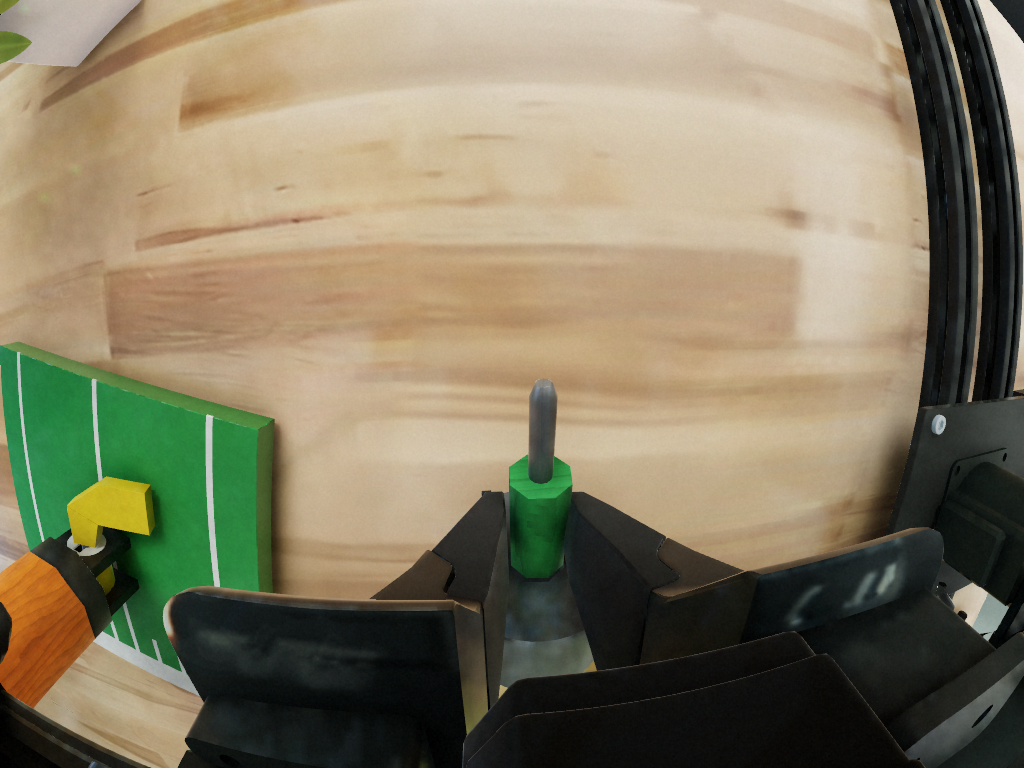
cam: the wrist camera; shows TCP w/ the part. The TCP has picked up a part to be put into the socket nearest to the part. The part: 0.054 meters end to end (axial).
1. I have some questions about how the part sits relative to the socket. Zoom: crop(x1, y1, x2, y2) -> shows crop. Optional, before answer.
crop(460, 390, 690, 620)
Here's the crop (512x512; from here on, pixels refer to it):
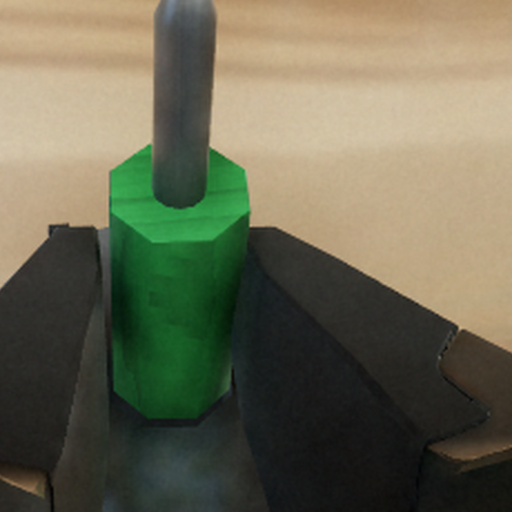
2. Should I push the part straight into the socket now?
Yes. It's lined up and straight, so guide it straight in.
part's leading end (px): (170, 372)
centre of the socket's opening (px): (167, 373)
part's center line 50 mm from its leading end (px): (185, 23)
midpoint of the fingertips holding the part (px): (171, 269)
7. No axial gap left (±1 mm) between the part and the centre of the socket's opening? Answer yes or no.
yes
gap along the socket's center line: 0.6 mm
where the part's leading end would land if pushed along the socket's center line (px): (170, 374)
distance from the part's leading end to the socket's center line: 0.4 mm
